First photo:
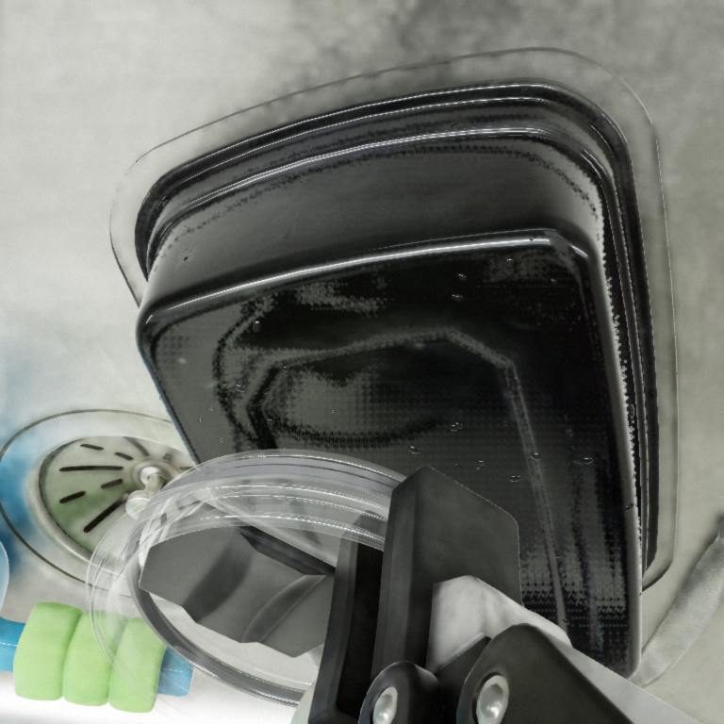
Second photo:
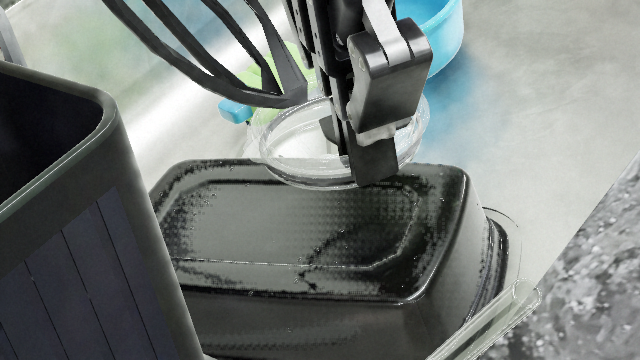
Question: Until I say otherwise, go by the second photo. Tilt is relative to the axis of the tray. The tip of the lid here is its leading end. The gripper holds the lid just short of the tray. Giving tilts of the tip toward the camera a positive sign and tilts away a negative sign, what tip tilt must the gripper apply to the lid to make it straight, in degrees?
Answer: -2°
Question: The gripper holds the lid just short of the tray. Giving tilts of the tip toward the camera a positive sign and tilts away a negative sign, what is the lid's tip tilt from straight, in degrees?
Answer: +2°
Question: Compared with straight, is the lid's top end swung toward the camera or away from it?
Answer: The top end is swung away from the camera.
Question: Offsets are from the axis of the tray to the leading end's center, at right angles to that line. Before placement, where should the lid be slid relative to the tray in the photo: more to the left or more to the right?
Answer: It should be slid more to the left.
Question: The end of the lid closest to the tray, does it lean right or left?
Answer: It leans left.
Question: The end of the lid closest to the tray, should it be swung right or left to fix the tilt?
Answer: It should be swung right.
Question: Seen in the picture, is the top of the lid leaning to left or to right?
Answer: right
